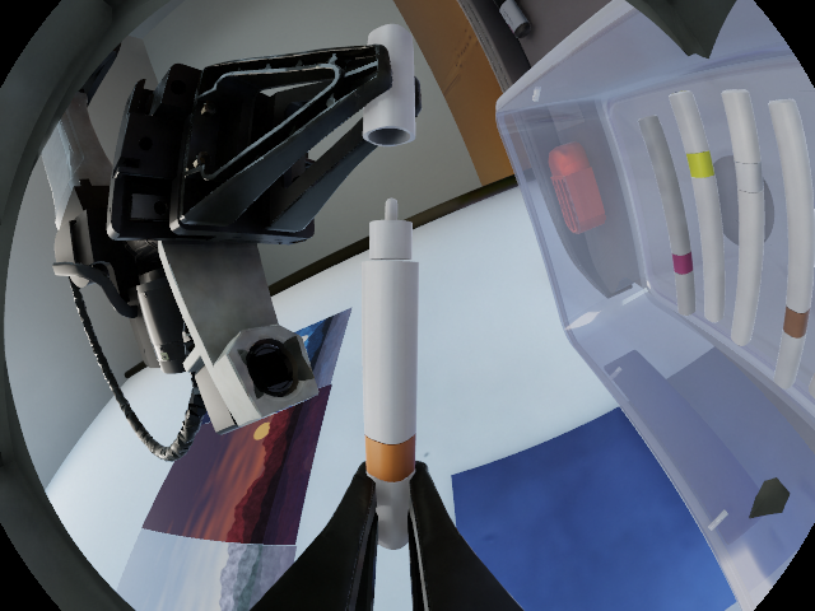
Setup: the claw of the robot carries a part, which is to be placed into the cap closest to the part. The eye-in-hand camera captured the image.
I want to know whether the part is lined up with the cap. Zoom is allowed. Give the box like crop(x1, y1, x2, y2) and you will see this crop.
crop(240, 60, 560, 380)
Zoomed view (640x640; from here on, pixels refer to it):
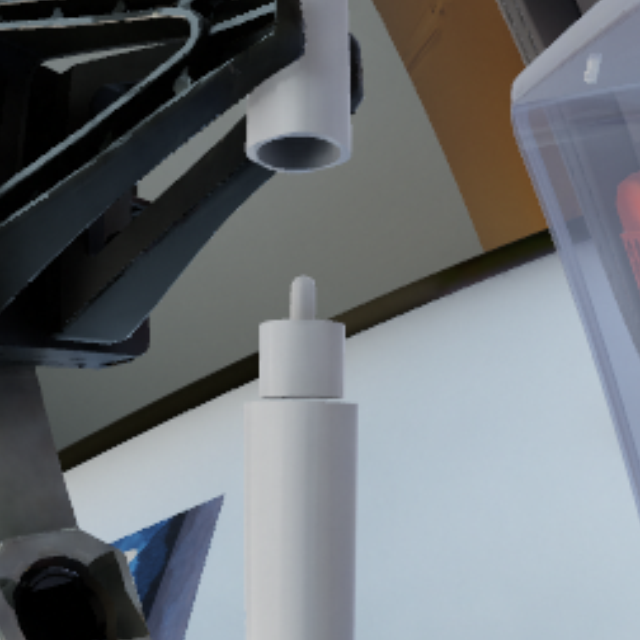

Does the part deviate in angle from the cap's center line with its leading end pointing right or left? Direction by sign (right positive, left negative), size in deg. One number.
+1

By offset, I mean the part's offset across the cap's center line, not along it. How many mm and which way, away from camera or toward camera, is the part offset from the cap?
2.5 mm toward the camera.

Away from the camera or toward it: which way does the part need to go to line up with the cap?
away
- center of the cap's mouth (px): x=298, y=153
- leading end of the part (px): x=303, y=276
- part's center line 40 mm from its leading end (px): x=301, y=599
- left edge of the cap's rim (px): x=256, y=154
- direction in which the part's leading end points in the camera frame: [0.01, -0.99, -0.10]
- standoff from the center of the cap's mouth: 17.7 mm
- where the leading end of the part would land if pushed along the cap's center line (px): x=303, y=146
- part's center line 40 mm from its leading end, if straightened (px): x=307, y=599
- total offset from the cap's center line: 2.5 mm
